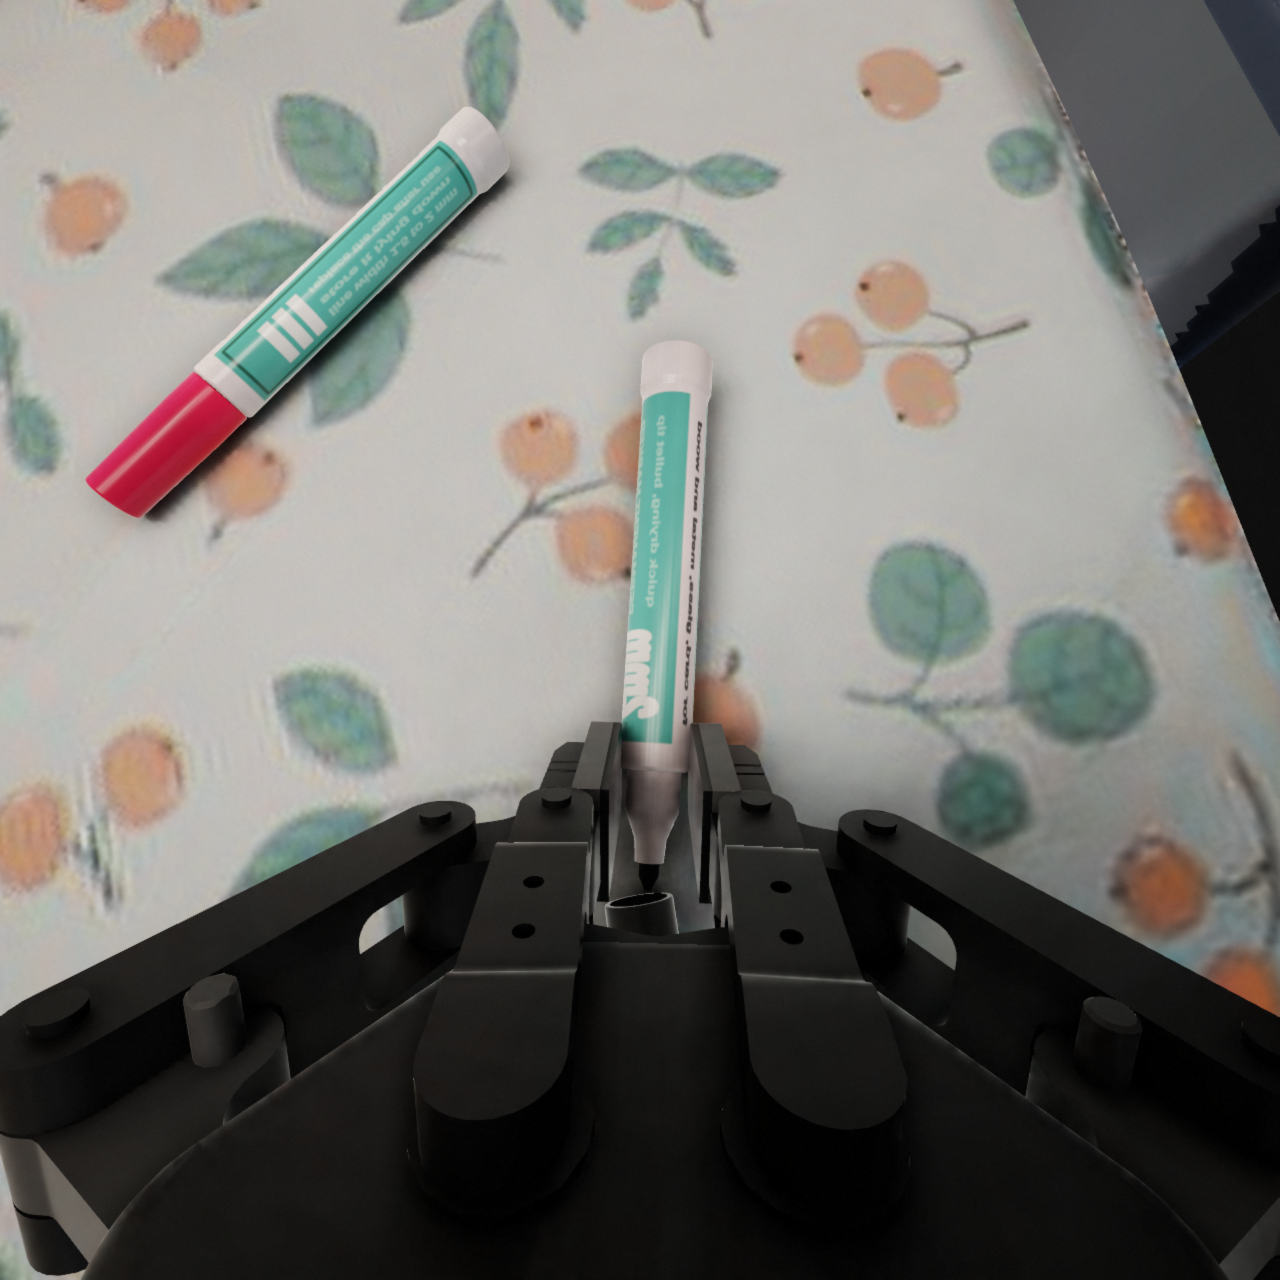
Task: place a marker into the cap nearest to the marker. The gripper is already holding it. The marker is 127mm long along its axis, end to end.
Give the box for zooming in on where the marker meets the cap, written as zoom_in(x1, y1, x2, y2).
zoom_in(550, 780, 730, 960)
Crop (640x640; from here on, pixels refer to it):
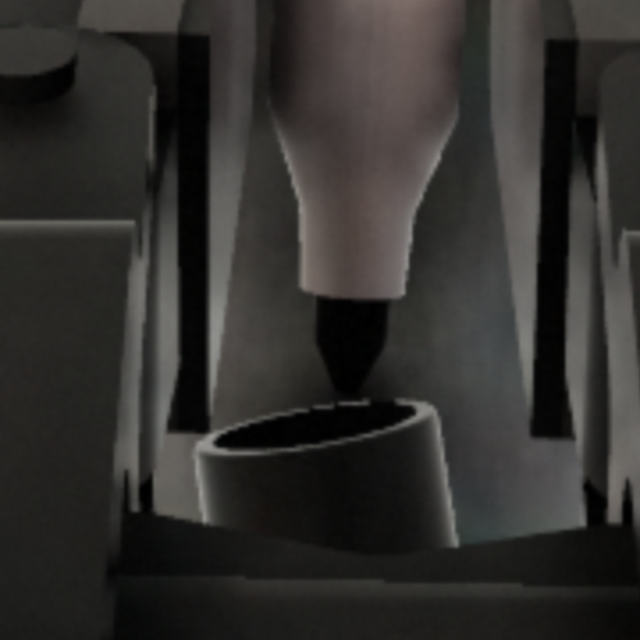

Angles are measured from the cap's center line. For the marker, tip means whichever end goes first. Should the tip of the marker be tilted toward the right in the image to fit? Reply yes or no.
yes
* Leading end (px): [347, 391]
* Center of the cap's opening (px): [315, 426]
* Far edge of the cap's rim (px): [313, 409]
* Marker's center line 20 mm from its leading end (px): [365, 61]
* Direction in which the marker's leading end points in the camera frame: [-0.06, 0.99, -0.16]
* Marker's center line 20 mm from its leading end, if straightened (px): [299, 64]
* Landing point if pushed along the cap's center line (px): [351, 421]
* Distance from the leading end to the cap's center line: 2 mm
